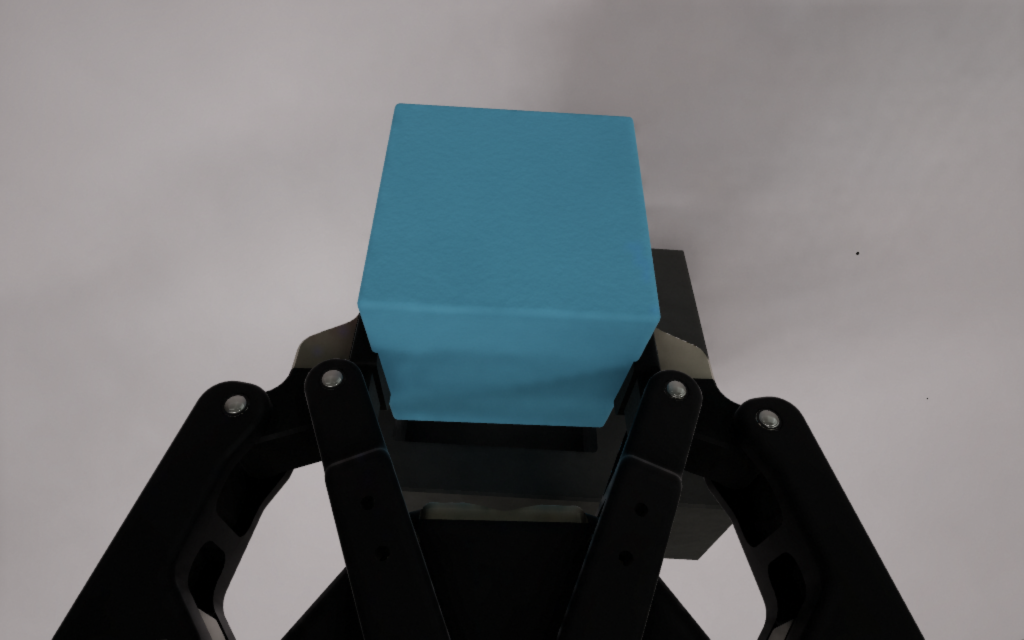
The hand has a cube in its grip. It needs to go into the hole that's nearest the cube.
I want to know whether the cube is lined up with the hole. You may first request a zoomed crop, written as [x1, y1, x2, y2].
[200, 30, 660, 490]
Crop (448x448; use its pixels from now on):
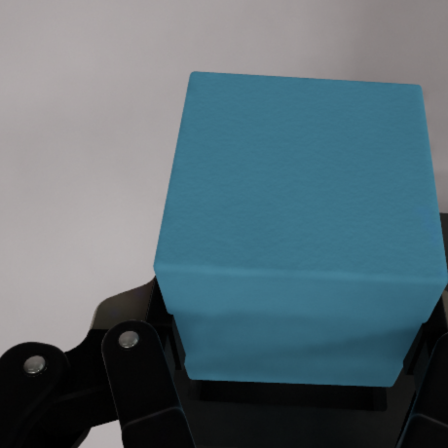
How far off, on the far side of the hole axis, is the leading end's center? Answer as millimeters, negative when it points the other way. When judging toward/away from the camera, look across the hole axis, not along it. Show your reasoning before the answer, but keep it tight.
Leading end at [294, 294], hole at [292, 323]
Gap along the axis ≈ 20.4 mm
Pushed straight in, it lands at [291, 331]
Its miss has a component of 8.3 px nearer to the camera
Scale that way ≈ 2.33 px/mm
Offset = 8.3 / 2.33 = 3.6 mm
Final answer: -3.6
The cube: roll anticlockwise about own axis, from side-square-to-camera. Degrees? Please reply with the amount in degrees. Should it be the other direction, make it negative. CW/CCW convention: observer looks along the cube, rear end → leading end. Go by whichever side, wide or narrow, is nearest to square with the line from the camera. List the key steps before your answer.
Across its leading end, its midline runs from [200, 290] to [387, 299]
Square to the camera, that would run from [200, 287] to [387, 302]
So it's rolled about 2° anticlockwise
Final answer: 2
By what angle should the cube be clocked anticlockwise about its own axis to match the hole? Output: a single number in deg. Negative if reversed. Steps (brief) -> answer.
Across its leading end, its midline runs from [200, 290] to [387, 299]
Matched to the hole, that would run from [200, 288] to [387, 300]
So it's rolled about 1° anticlockwise
Final answer: -1
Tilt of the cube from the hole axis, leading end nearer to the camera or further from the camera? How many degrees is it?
9° further
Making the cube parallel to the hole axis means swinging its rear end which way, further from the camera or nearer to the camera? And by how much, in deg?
9° further
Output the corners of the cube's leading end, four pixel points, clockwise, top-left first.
[210, 215], [382, 223], [393, 388], [187, 380]
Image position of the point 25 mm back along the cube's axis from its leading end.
[297, 250]
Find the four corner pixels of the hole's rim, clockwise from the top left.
[214, 251], [377, 262], [387, 411], [186, 399]
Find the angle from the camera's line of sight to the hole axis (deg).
36
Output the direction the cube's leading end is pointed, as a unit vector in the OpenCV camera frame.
[-0.06, 0.52, 0.85]
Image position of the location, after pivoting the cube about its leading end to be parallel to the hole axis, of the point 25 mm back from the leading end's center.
[298, 240]
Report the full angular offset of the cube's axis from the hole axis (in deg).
9
